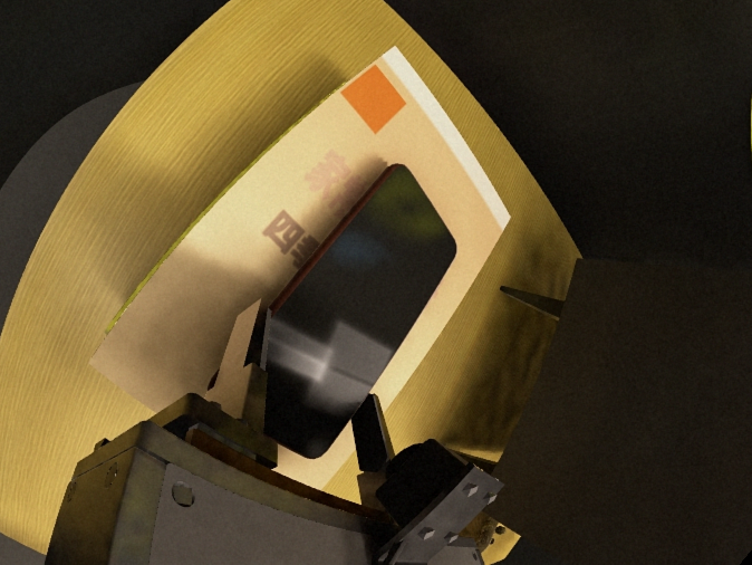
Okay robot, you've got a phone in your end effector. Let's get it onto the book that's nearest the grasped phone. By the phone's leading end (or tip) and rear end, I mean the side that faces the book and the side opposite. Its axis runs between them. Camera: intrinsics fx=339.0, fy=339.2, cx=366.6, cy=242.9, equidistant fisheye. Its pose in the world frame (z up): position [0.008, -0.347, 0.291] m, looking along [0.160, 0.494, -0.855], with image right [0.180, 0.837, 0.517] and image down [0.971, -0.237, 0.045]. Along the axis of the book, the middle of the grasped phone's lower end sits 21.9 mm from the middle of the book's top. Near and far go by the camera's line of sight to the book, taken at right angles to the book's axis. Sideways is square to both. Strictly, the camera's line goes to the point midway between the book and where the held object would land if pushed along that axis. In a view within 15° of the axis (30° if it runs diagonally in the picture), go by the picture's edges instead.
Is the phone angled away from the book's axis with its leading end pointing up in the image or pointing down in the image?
Down
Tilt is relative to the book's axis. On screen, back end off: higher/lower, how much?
Higher, 4°
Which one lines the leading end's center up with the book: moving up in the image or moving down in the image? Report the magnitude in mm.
Up, 18 mm
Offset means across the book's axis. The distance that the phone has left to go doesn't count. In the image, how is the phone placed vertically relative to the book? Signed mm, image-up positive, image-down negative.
-18 mm
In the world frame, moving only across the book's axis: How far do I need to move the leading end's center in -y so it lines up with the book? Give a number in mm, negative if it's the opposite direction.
-17
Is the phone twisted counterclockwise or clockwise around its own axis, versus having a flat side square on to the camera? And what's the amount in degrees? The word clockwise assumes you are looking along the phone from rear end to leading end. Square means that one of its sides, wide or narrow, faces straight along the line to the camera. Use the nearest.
Clockwise, 25°
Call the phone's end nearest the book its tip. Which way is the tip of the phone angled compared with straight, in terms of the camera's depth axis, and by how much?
Toward the camera, 5°
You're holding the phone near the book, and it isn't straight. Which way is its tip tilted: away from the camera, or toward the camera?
toward
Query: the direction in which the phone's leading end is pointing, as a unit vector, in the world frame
[0.02, -0.11, -0.99]
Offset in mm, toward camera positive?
8 mm
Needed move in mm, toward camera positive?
-8 mm
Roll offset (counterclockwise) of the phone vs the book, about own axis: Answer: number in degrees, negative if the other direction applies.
-2
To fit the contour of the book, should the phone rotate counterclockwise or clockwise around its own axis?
Counterclockwise
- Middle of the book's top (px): (354, 274)
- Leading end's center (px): (351, 308)
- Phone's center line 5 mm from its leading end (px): (356, 310)
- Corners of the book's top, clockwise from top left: (395, 44), (510, 217), (317, 493), (87, 363)
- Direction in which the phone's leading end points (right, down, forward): [-0.60, 0.00, 0.80]
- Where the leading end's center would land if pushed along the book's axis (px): (333, 300)
